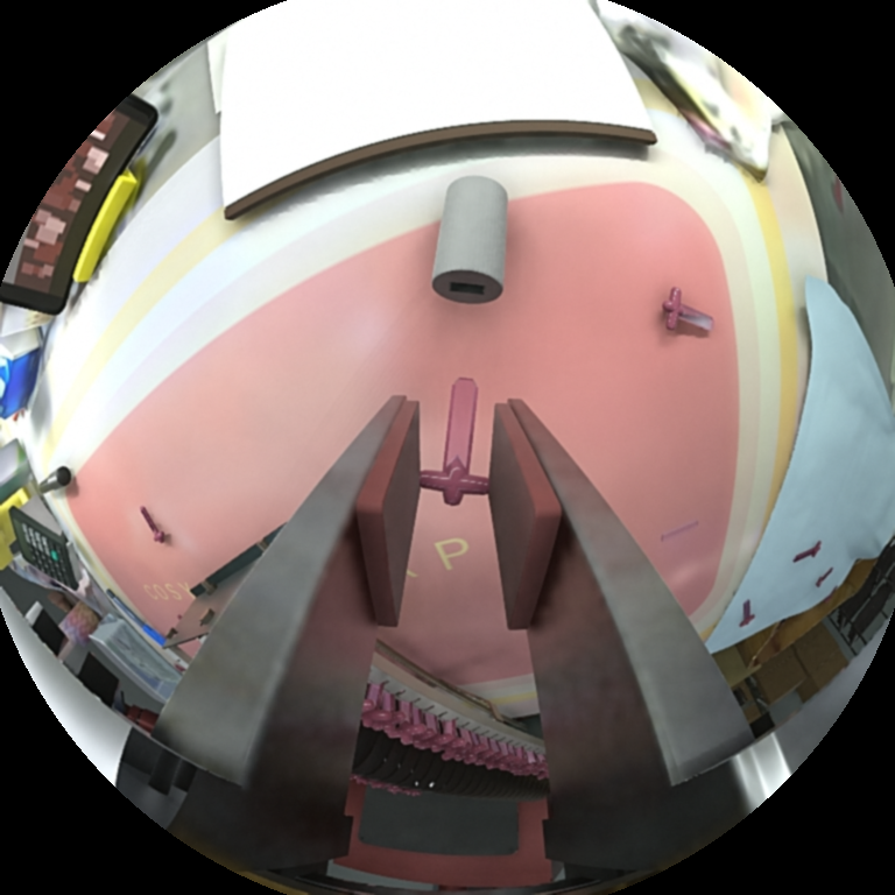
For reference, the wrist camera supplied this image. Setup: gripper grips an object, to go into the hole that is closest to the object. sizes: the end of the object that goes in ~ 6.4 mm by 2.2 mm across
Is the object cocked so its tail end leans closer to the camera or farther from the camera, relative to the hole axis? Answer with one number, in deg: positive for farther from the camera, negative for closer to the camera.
1
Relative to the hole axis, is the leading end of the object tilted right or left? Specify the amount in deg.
0°
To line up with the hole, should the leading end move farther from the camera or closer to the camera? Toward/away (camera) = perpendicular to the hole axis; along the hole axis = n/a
farther
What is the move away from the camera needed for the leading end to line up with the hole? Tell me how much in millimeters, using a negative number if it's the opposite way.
4.4
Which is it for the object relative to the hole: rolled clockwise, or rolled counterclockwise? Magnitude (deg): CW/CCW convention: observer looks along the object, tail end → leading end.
0°
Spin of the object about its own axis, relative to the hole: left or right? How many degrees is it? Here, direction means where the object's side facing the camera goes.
0°
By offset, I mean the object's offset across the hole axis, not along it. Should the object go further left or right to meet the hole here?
left
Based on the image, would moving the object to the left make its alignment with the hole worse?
No
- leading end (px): [465, 378]
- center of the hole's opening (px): [467, 288]
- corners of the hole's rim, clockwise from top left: [450, 282], [484, 285], [483, 294], [450, 291]
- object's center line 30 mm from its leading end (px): [452, 500]
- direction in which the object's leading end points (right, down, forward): [0.11, -0.99, 0.01]
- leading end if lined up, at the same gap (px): [456, 381]
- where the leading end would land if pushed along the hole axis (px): [475, 281]
